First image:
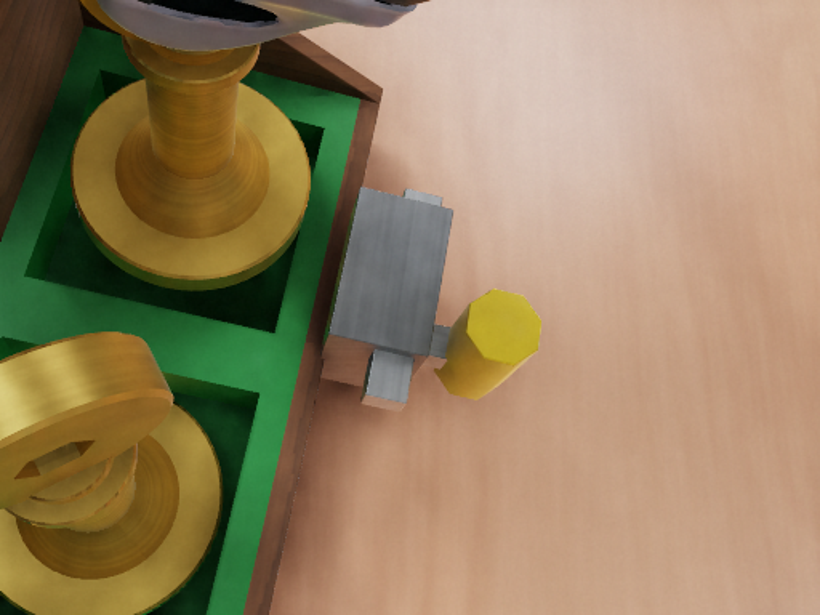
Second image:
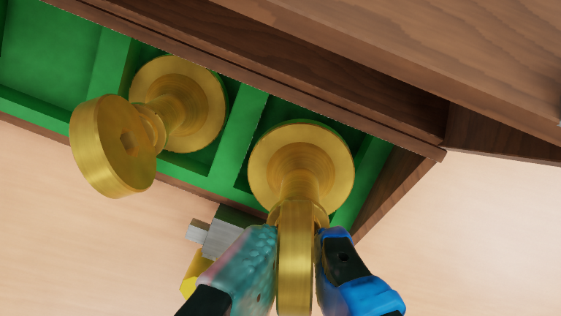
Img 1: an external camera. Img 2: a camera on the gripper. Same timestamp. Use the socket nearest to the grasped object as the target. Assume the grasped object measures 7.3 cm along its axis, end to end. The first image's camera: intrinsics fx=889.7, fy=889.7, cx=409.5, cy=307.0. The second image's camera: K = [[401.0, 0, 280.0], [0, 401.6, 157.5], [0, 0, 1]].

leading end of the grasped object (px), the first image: (194, 186)
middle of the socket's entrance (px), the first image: (184, 197)
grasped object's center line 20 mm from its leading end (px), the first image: (193, 126)
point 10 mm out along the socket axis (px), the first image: (182, 170)
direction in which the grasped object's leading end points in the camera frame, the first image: [-0.22, 0.34, 0.91]
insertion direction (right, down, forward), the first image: [-0.20, 0.34, 0.92]
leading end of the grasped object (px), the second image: (300, 168)
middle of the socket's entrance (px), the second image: (301, 160)
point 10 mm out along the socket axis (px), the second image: (301, 169)
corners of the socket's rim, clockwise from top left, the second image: (270, 88), (376, 132), (329, 225), (232, 187)
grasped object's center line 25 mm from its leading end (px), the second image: (299, 197)
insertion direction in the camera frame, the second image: [0.07, -0.33, 0.94]
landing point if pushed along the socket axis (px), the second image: (301, 165)
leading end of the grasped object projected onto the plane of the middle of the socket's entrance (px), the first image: (194, 197)
